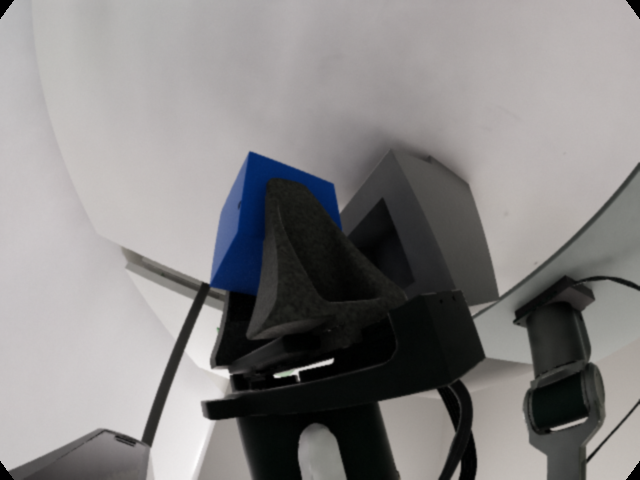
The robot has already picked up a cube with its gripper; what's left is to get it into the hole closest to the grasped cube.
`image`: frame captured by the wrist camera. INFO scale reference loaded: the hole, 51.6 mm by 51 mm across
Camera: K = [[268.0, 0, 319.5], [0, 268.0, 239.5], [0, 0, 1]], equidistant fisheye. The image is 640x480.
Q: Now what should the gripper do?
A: Swing the cube's rear end 10 degrees down in the image and 3 degrees away from the camera, pivoting on its leading end. Shift the cube 6.5 mm down in the image and 9.8 mm towards the camera. Then slide it straight in.
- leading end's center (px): [315, 244]
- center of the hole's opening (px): [370, 259]
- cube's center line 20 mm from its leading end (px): [282, 235]
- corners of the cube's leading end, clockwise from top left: [335, 183], [349, 261], [296, 303], [293, 233]
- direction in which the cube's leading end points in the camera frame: [0.84, 0.25, 0.48]
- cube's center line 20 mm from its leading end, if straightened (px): [280, 241]
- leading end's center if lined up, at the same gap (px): [323, 257]
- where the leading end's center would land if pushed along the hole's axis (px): [361, 248]
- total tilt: 10 degrees
